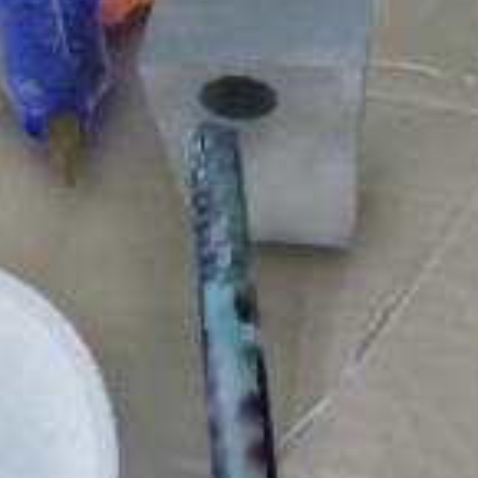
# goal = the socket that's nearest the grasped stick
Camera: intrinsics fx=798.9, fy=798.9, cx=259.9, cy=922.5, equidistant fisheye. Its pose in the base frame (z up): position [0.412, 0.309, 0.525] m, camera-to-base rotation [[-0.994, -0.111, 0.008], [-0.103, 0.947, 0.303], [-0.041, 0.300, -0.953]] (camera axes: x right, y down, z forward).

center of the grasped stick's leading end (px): (212, 138)
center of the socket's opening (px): (238, 98)
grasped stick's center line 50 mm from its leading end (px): (230, 331)
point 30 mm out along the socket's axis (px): (219, 209)
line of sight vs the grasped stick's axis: 44°
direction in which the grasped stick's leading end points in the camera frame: [-0.08, -0.98, -0.18]
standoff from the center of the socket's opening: 9.5 mm
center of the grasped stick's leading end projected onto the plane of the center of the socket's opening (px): (218, 106)
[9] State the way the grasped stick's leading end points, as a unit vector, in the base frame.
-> [0.19, -0.97, -0.12]
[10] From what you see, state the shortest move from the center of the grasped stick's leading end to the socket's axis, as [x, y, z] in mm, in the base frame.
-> [-4.1, 0.0, 2.7]
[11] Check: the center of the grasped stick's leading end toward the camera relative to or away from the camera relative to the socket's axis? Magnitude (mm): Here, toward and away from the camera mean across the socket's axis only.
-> away, 3.3 mm
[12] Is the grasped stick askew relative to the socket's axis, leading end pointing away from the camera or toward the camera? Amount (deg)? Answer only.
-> away, 9°
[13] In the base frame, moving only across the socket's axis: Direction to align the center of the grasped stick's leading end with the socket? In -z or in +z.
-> +z
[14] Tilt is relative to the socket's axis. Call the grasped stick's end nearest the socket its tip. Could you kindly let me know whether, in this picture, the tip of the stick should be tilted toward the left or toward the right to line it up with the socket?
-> The tip should be tilted toward the right.
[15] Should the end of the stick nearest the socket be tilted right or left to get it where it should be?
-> right
